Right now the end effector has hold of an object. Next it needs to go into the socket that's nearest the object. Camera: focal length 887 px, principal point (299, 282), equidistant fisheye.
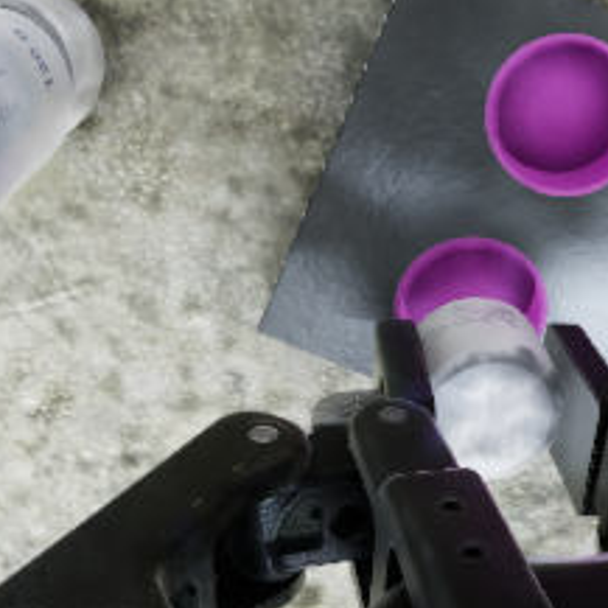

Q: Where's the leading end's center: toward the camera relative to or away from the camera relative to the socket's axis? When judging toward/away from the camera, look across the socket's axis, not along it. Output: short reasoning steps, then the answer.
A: Leading end at (472, 363), socket at (471, 310)
Gap along the axis ≈ 16.3 mm
Pushed straight in, it lands at (468, 328)
Its miss has a component of 18.0 px away from the camera
Scale that way ≈ 4.22 px/mm
Offset = 18.0 / 4.22 = 4.3 mm
Final answer: Away

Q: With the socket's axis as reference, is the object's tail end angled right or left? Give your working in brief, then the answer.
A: Leading end at (472, 363)
20 mm back along its center line: (488, 414)
If it were straight, that would be at (477, 415)
The difference has a component of 11.7 px right
At about 5.54 px/mm, that's 11.7 / 5.54 = 2.1 mm
Its tail end leans asin(2.1 / 20) = 6° that way, so its leading end points left
Final answer: Right

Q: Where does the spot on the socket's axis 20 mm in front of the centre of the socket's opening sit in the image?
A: (476, 352)
